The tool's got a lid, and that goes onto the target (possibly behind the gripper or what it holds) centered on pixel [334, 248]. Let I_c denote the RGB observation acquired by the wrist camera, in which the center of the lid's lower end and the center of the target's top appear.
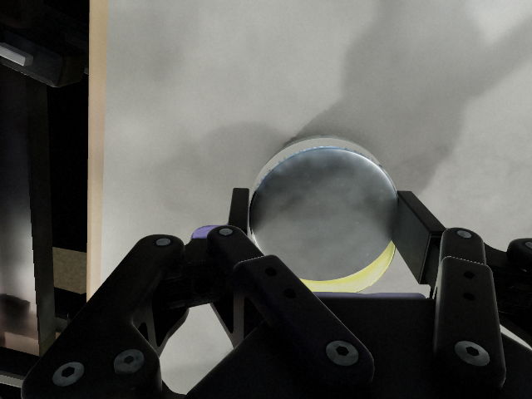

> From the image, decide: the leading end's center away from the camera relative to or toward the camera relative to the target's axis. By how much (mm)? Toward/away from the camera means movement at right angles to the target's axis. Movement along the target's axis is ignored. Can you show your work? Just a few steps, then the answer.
Leading end at [320, 206], target at [334, 248]
Gap along the axis ≈ 0.7 mm
Pushed straight on, it lands at [320, 206]
Its miss has a component of 44.2 px toward the camera
Scale that way ≈ 1.89 px/mm
Offset = 44.2 / 1.89 = 23.4 mm
Answer: toward, 23.4 mm
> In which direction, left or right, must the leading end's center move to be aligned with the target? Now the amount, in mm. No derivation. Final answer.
right, 1.3 mm
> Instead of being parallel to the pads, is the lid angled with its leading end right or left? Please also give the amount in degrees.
right, 1 deg
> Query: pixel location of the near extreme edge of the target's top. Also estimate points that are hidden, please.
[319, 193]
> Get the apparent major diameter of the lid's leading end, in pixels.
143 px
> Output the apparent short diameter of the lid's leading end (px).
127 px
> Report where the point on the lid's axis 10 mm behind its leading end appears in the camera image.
[323, 216]
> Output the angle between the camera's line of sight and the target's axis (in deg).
33 deg
